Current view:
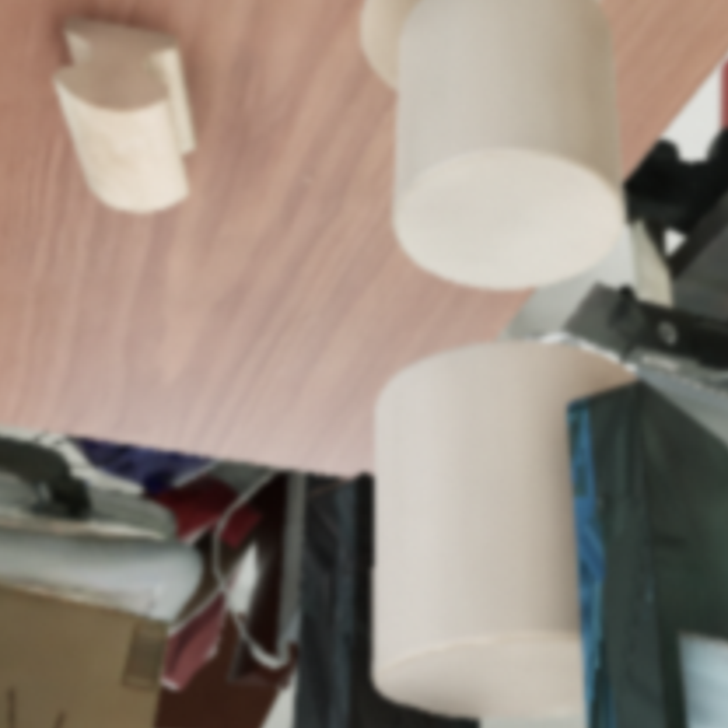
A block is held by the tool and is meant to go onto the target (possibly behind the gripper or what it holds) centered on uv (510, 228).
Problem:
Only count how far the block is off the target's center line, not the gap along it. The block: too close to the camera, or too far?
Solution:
Too close
